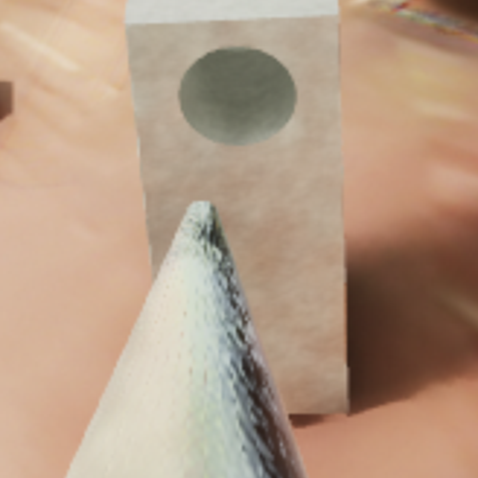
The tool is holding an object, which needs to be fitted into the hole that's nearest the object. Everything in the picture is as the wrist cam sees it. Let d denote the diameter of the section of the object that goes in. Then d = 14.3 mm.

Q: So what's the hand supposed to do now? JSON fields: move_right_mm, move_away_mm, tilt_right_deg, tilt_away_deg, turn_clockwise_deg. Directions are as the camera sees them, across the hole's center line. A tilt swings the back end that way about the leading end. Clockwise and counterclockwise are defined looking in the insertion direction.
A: {"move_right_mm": 4.3, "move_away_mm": -4.3, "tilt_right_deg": 0, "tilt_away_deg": 1, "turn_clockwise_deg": 0}
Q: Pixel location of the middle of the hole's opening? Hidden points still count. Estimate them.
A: (237, 97)
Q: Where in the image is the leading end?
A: (203, 204)
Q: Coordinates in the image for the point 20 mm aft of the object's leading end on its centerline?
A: (198, 306)
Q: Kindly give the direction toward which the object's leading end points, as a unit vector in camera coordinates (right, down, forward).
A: [0.07, -0.48, 0.88]
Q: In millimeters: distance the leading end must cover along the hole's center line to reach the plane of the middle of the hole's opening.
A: 19 mm
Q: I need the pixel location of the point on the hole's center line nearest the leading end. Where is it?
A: (237, 178)
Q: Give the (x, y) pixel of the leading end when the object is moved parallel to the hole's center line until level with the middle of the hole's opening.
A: (206, 122)
